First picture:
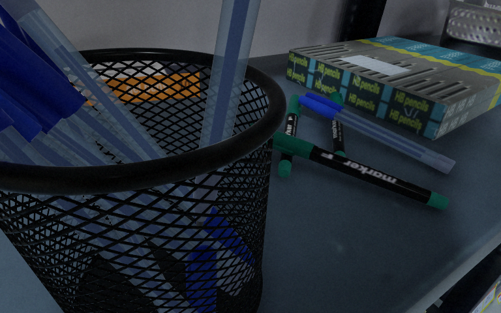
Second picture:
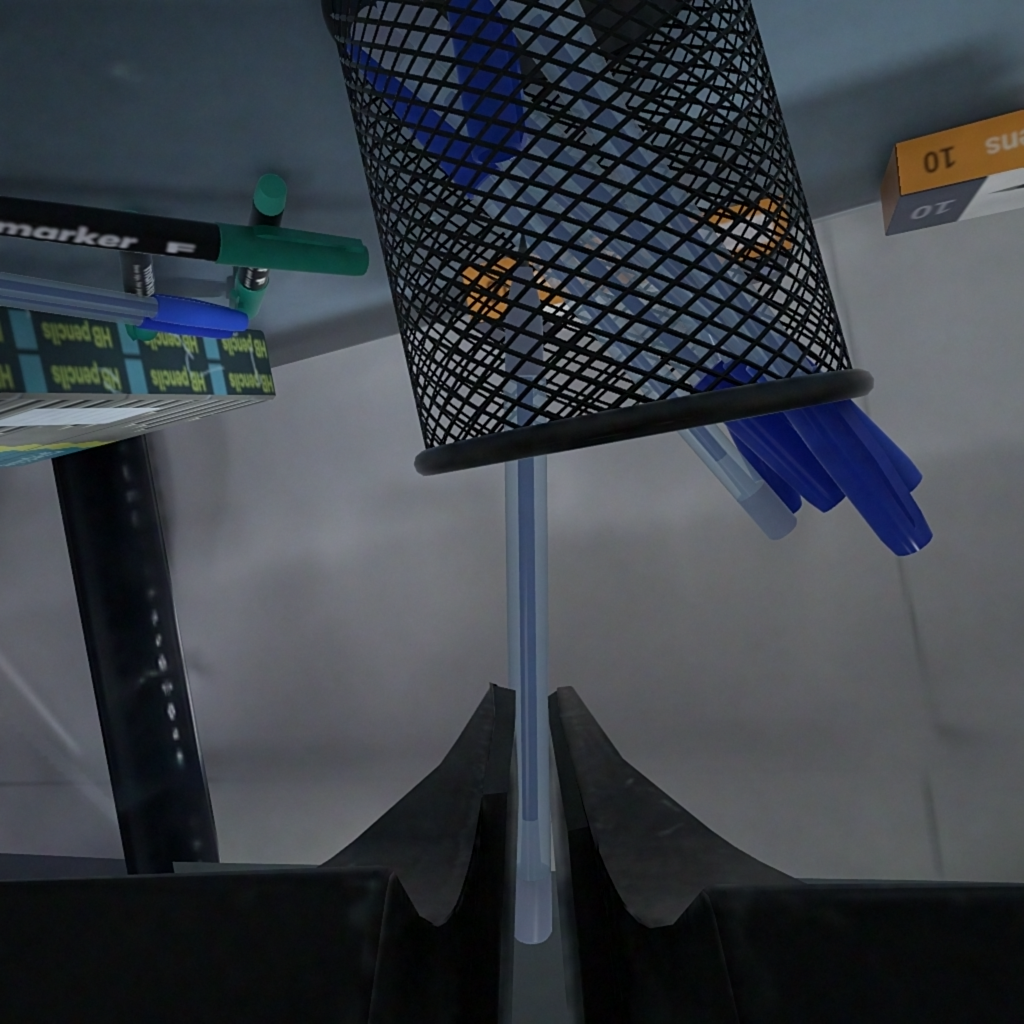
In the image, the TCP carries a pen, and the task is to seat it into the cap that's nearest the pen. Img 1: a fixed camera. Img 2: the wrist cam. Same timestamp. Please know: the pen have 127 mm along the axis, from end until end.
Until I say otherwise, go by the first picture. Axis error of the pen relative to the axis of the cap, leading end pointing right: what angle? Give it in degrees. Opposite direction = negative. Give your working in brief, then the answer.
Leading end at (197,232)
50 mm back along its center line: (228,72)
If it were straight, that would be at (190,68)
The difference has a component of 38.0 px right
At about 4.56 px/mm, that's 38.0 / 4.56 = 8.3 mm
Its tail end leans asin(8.3 / 50) = 10° that way, so its leading end points left
Answer: -10
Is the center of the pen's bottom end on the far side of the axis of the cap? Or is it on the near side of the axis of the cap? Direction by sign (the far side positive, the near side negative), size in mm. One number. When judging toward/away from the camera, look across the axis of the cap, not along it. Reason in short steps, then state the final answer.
The first picture: leading end at (197,232), cap at (203,254)
The second picture: leading end at (522,234), cap at (498,154)
Let g be the gap along the axis, d the offset away from the first picture's camera, and s the offset to the right in the first picture
s ≈ -1.3 mm
In the first picture it looks 6.5 mm out along the axis: 0.65 g + 0.76 d + 0.01 s = 6.5
In the second picture it looks 13.3 mm out along the axis: 0.94 g + 0.34 d - 0.03 s = 13.3
Solving: g = 15.9 mm, d = -5.1 mm
Answer: -5.1
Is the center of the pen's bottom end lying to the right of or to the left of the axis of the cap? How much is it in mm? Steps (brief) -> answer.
Leading end at (197,232), cap at (203,254)
Gap along the axis ≈ 15.9 mm
Pushed straight in, it lands at (199,267)
Its miss has a component of 4.0 px left
Scale that way ≈ 3.01 px/mm
Offset = 4.0 / 3.01 = 1.3 mm
Answer: 1.3 mm left
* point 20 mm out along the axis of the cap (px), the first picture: (201,211)
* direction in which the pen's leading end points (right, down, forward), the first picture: [-0.22, 0.84, 0.49]
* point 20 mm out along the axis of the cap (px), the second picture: (518,265)
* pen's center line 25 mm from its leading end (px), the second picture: (524,377)
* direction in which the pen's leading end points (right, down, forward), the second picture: [-0.01, -1.00, -0.06]
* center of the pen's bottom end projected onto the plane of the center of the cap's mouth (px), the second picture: (506,142)
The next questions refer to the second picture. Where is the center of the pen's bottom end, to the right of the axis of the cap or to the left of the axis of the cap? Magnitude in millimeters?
1.8 mm right
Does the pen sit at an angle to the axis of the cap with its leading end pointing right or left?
right
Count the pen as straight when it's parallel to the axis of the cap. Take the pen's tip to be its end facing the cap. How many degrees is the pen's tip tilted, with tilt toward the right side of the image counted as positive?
10°
